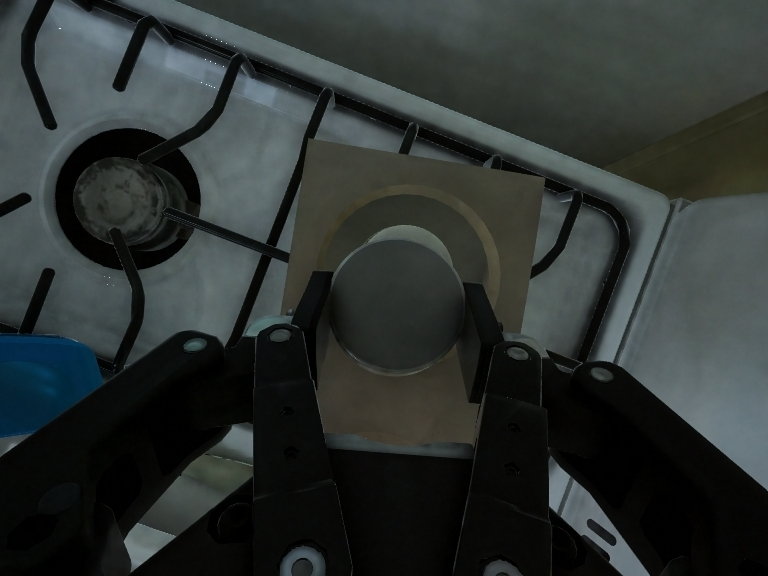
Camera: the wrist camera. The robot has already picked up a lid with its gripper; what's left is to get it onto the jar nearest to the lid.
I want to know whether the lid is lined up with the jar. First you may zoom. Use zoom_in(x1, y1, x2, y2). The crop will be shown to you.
zoom_in(290, 140, 590, 440)
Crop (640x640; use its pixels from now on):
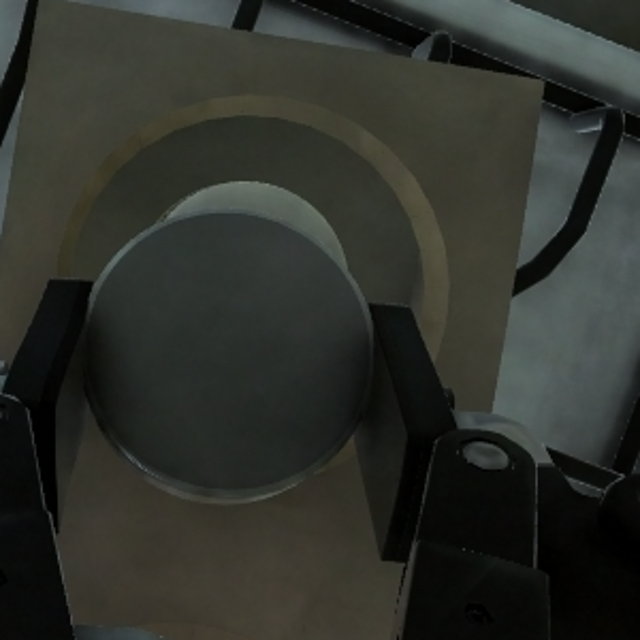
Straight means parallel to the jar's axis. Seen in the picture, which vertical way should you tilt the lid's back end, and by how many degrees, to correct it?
Down, 17°
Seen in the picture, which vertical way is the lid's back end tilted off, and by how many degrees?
Up, 17°
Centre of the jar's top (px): (246, 286)
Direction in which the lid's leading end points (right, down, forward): [-0.05, 0.27, 0.96]
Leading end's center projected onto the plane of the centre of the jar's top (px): (213, 355)
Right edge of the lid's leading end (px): (358, 364)
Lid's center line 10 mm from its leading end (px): (227, 350)
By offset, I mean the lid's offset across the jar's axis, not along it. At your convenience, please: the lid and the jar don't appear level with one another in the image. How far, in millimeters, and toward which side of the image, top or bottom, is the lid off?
Toward the bottom, 13.0 mm
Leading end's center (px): (222, 364)
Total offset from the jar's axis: 14.4 mm
